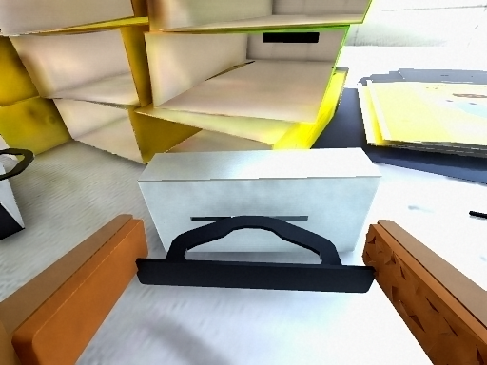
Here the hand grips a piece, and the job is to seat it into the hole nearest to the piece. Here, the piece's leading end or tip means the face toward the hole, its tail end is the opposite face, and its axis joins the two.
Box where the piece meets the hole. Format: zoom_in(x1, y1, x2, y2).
zoom_in(80, 95, 350, 365)
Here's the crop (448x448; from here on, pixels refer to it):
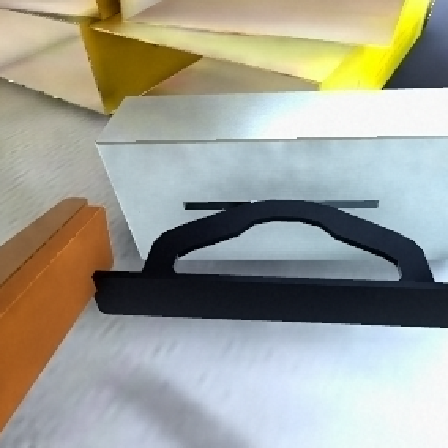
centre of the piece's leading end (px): x=287, y=202
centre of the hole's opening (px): x=279, y=205
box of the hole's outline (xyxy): [182, 200, 378, 209]
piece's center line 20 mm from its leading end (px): x=285, y=279
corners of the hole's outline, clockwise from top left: x=182, y=202, x=378, y=200, x=377, y=208, x=184, y=209
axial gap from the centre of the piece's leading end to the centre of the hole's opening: 13 mm
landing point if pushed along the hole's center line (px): x=287, y=164
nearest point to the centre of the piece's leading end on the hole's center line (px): x=278, y=244
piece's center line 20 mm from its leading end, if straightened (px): x=286, y=285
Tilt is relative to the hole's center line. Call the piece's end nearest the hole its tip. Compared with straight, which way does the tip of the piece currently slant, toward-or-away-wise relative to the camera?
Away from the camera
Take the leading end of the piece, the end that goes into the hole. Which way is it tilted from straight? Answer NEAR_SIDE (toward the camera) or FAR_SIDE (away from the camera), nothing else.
FAR_SIDE
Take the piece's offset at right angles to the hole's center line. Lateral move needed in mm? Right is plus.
-2 mm
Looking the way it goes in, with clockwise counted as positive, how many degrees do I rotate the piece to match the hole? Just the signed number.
-2
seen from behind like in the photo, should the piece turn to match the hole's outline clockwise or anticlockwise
anticlockwise
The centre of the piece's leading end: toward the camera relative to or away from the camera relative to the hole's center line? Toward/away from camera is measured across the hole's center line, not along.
toward
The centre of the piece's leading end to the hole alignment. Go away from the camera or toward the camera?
away
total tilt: 5°
